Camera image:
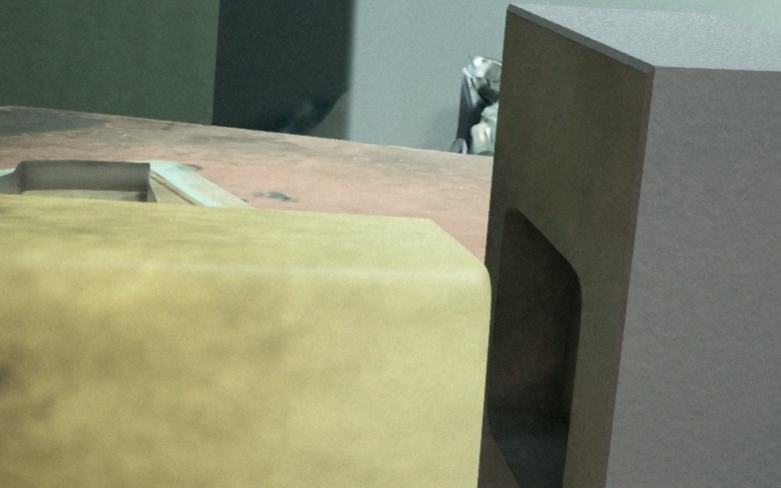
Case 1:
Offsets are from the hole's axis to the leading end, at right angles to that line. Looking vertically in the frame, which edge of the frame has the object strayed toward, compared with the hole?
The bottom edge
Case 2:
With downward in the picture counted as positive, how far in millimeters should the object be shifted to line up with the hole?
-0.8 mm
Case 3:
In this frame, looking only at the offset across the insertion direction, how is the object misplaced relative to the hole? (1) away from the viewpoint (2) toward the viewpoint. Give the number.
2
